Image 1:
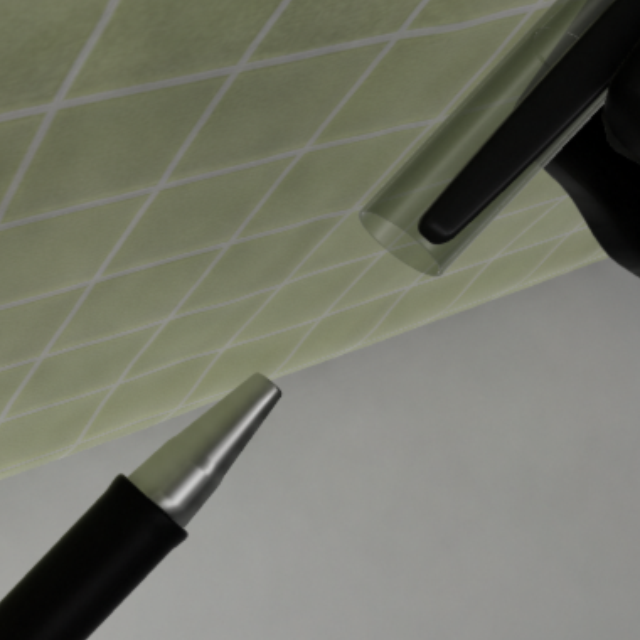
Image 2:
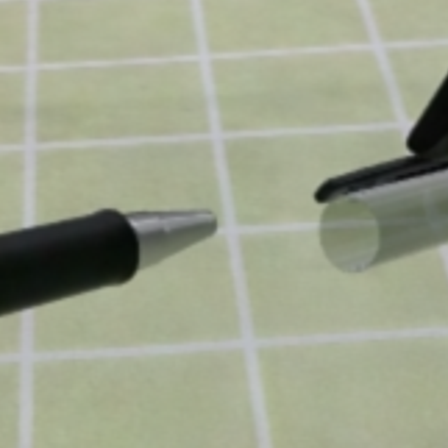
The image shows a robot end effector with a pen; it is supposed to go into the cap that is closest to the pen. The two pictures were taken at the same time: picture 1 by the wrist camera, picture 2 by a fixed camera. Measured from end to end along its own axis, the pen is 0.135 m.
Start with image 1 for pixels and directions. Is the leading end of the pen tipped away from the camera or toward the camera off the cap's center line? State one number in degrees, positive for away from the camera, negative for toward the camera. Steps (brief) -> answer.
If it were straight, the pen would be seen about 83° from end-on
It's seen about 83° from end-on
Its back end leans 83 - 83 = 0°
So: 0
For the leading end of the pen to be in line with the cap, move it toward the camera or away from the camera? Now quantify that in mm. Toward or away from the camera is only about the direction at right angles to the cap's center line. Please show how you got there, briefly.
Image 1: leading end at [270, 382], cap at [399, 243]
Image 2: leading end at [209, 223], cap at [349, 234]
Let g be the gap along the axis, d the offset away from image 1's camera, and s the offset to the right in image 1
s ≈ 0.1 mm
In image 1 it looks 16.3 mm out along the axis: 0.97 g + 0.25 d = 16.3
In image 2 it looks -5.8 mm across the axis (down is positive): 0.77 d - 0.64 s = -5.8
Solving: g = 18.7 mm, d = -7.4 mm
So: away, 7.4 mm
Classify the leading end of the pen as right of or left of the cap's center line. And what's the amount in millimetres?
right, 0.1 mm
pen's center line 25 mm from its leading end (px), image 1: [84, 576]
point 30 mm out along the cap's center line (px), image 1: [184, 471]
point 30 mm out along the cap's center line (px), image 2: [183, 281]
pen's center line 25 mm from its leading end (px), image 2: [48, 262]
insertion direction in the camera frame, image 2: [0.72, -0.28, 0.63]
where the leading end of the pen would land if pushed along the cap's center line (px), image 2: [309, 198]
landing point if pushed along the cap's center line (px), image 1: [414, 228]
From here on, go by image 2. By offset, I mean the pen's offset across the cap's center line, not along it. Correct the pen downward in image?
Yes
